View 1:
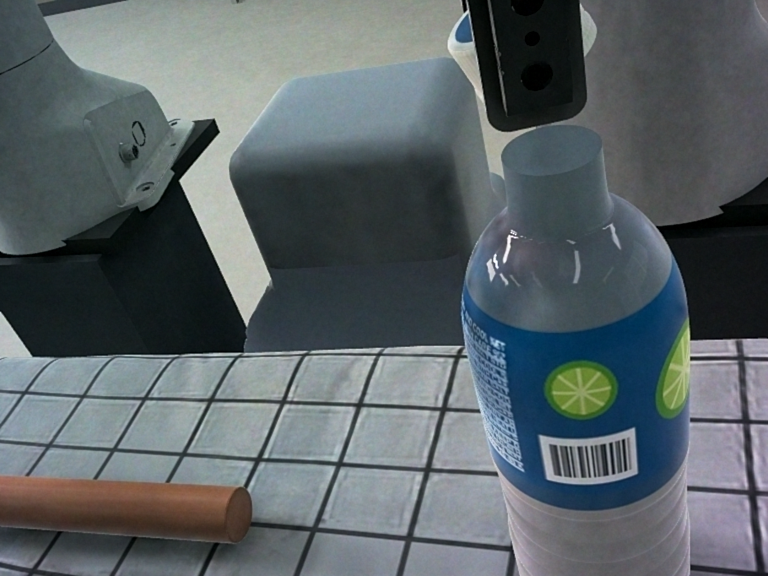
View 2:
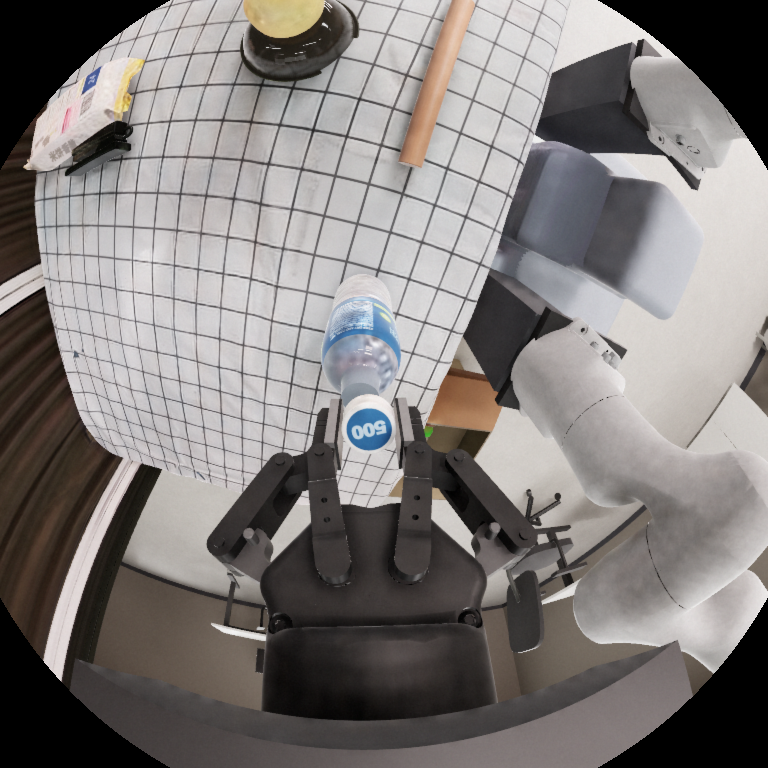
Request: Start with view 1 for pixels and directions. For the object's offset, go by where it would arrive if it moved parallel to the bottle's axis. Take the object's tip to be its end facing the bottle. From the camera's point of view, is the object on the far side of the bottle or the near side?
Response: The far side
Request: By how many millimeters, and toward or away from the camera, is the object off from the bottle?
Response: 5.3 mm away from the camera.
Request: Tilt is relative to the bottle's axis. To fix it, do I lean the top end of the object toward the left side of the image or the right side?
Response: Right side
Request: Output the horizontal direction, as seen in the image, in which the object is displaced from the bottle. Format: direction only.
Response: left
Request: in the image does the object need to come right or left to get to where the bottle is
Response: right
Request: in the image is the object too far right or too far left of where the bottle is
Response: too far left
